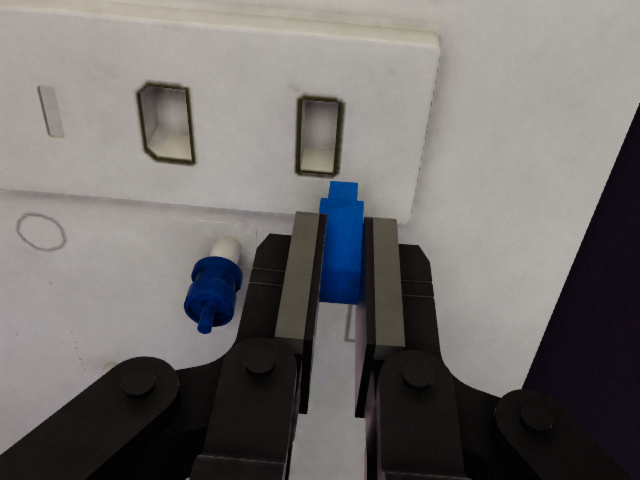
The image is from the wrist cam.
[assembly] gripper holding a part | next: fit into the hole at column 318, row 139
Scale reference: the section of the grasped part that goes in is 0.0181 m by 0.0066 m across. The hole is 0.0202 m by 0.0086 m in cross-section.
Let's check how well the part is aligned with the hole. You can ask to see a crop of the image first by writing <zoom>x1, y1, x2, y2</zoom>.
<zoom>180, 10, 470, 300</zoom>
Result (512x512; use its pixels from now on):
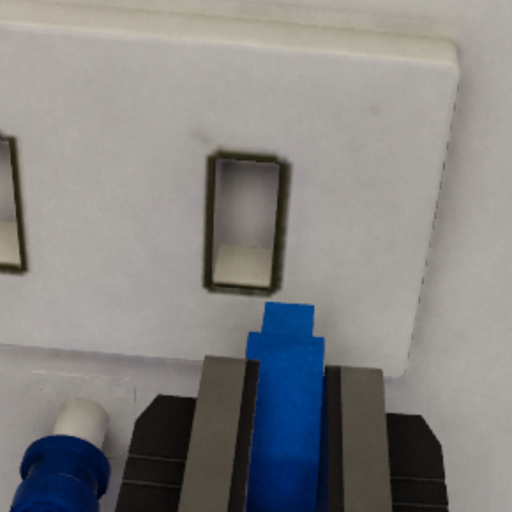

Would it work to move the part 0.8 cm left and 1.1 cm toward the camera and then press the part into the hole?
Not yet. Turn the part 2.6 degrees clockwise, as seen from its rear end. Then make that move, and slide it straight in.

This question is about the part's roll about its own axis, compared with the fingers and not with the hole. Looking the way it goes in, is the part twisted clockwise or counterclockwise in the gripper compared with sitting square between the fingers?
It's twisted counterclockwise in the gripper.

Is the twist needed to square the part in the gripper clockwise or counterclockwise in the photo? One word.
clockwise

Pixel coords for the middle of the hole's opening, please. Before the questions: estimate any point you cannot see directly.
(243, 227)

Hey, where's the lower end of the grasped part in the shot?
(287, 356)

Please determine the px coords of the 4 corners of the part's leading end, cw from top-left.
(264, 301), (314, 303), (309, 408), (263, 406)

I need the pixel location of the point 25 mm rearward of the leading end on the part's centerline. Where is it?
(278, 485)

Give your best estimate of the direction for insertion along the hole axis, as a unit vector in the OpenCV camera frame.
[0.07, -0.65, 0.76]

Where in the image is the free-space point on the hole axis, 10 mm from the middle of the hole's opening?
(238, 268)

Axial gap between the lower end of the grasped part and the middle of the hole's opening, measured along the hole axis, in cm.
1.3 cm

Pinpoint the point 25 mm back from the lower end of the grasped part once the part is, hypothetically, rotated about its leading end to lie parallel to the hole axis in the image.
(278, 486)

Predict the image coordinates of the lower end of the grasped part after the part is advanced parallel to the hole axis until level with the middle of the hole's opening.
(292, 301)

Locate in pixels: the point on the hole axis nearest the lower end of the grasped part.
(236, 280)
